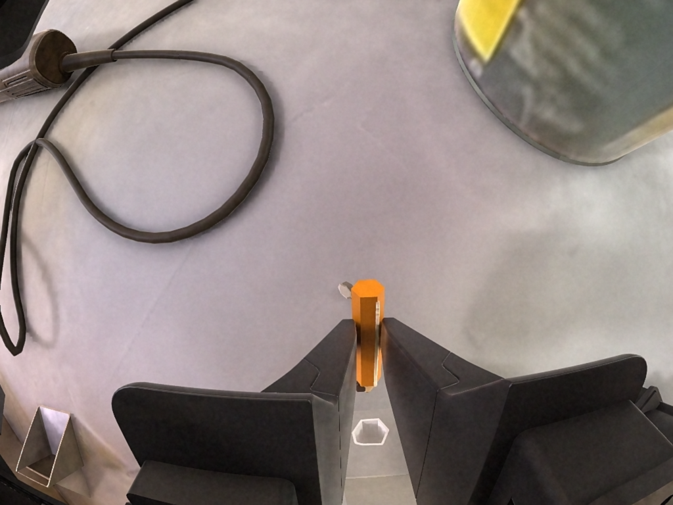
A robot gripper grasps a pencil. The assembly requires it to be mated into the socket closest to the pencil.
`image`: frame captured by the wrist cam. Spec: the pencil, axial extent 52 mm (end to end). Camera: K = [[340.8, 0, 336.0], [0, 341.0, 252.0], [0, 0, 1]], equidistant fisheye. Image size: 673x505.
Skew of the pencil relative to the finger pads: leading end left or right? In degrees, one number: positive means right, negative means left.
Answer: +1

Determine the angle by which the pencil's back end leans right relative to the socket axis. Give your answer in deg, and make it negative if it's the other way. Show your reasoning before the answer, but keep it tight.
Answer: Leading end at [367, 392]
50 mm back along its center line: [367, 293]
If it were straight, that would be at [358, 283]
The difference has a component of 8.2 px right
At about 3.25 px/mm, that's 8.2 / 3.25 = 2.5 mm
Its back end leans asin(2.5 / 50) = 3° that way, so its leading end points left
So: +3

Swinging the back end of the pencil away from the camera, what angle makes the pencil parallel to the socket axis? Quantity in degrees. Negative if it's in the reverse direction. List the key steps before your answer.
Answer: Leading end at [367, 392]
50 mm back along its center line: [367, 293]
If it were straight, that would be at [358, 283]
The difference has a component of 9.8 px toward the camera
At about 1.61 px/mm, that's 9.8 / 1.61 = 6.1 mm
Its back end leans asin(6.1 / 50) = 7° that way, so its leading end points away from the camera
So: +7

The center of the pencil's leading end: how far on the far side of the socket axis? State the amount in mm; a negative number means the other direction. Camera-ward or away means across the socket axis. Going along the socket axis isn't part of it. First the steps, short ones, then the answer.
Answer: Leading end at [367, 392], socket at [370, 432]
Gap along the axis ≈ 15.5 mm
Pushed straight in, it lands at [368, 416]
Its miss has a component of 15.9 px away from the camera
Scale that way ≈ 1.83 px/mm
Offset = 15.9 / 1.83 = 8.7 mm
So: +8.7

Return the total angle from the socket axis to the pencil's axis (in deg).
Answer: 8
